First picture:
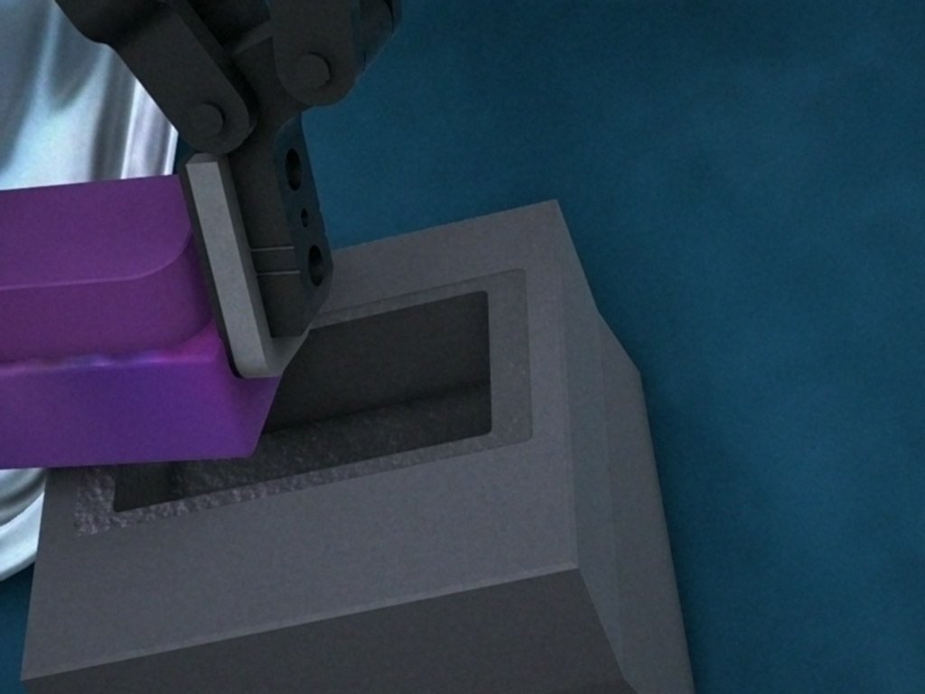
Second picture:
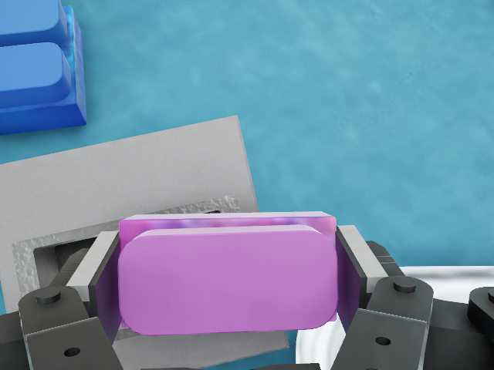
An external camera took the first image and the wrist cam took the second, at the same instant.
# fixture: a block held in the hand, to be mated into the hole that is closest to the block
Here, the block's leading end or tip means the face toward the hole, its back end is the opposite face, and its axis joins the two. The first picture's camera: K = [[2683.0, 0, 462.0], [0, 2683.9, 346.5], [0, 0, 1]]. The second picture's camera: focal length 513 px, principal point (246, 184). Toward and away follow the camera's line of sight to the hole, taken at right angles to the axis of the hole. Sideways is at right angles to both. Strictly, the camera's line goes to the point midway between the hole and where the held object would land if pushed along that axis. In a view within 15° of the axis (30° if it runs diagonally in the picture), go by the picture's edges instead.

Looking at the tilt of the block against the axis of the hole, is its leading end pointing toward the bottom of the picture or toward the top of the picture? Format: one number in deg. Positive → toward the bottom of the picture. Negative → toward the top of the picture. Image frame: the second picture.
-5

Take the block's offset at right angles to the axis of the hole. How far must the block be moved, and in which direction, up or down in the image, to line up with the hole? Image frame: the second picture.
5.5 mm down

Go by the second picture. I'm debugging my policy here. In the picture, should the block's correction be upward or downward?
Downward

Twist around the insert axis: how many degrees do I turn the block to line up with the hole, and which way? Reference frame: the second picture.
11°, counterclockwise

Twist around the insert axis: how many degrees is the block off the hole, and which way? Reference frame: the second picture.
11°, clockwise

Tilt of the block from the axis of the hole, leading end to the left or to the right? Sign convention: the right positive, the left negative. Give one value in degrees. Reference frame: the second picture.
0

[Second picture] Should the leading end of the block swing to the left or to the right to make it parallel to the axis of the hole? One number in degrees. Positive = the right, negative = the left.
0

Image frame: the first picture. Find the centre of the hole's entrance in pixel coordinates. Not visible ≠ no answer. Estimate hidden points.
(302, 400)

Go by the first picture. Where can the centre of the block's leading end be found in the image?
(105, 403)

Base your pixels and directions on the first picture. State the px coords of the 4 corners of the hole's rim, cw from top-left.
(127, 369), (487, 288), (492, 433), (112, 514)

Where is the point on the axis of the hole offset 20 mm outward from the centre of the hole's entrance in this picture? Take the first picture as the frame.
(261, 316)

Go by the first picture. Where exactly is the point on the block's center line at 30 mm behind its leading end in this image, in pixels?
(39, 264)

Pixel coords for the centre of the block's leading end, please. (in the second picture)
(229, 260)

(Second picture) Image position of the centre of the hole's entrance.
(136, 275)

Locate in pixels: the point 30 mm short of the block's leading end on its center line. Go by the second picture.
(231, 278)

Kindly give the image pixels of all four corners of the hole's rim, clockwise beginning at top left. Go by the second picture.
(32, 248), (219, 207), (240, 301), (51, 345)

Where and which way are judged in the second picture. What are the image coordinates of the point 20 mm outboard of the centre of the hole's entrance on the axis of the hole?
(125, 281)

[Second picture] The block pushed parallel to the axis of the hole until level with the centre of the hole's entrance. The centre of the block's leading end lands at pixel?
(229, 258)

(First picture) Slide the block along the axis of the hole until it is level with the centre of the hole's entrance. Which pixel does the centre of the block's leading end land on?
(122, 433)
